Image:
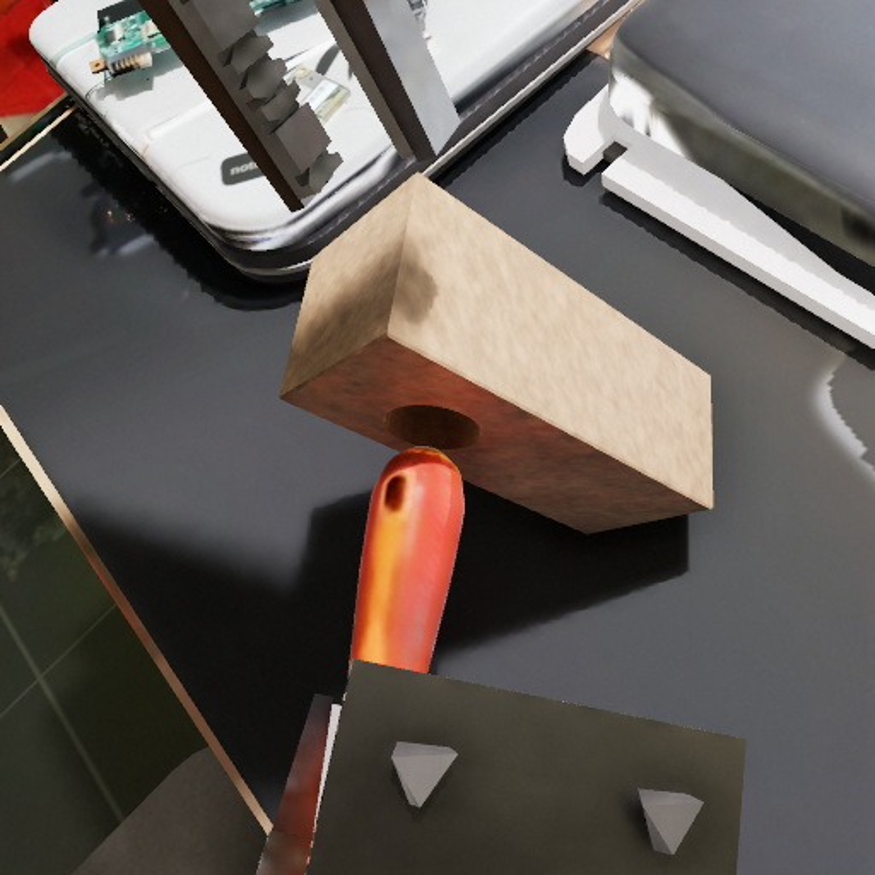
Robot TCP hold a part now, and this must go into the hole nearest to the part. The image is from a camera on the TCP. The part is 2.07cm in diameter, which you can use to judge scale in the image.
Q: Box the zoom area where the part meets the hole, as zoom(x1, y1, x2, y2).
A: zoom(230, 360, 660, 790)
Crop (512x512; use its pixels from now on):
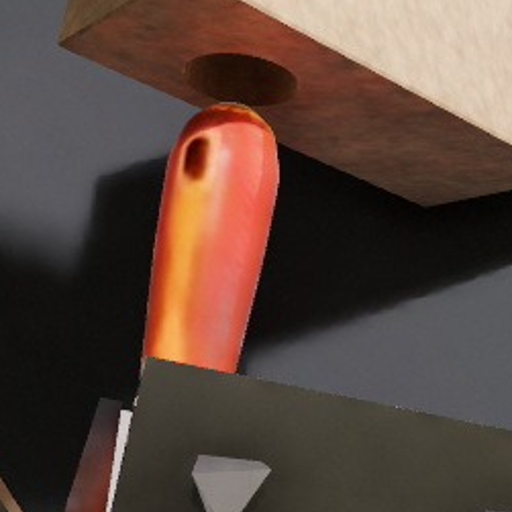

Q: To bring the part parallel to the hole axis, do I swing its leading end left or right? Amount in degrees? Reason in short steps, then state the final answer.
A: Leading end at x=234, y=110
30 mm back along its center line: x=206, y=264
If it were straight, that would be at x=211, y=264
The difference has a component of 4.3 px left
At about 5.65 px/mm, that's 4.3 / 5.65 = 0.8 mm
Its rear end leans asin(0.8 / 30) = 2° that way, so its leading end points right
=> Left, 2°

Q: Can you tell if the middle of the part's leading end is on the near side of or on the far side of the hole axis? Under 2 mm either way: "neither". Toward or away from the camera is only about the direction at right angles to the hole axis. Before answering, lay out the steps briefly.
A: Leading end at x=234, y=110, hole at x=240, y=80
Gap along the axis ≈ 4.4 mm
Pushed straight in, it lands at x=237, y=89
Its miss has a component of 9.4 px to the far side
Scale that way ≈ 2.21 px/mm
Offset = 9.4 / 2.21 = 4.3 mm
=> Far side
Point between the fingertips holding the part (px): x=177, y=452
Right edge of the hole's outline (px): x=299, y=89
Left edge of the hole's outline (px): x=181, y=72
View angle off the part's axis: 67°
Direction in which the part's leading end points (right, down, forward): [0.16, -0.90, 0.41]
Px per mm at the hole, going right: 5.3
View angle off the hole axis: 65°
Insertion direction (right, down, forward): [0.13, -0.90, 0.42]
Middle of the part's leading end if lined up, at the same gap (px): x=237, y=101
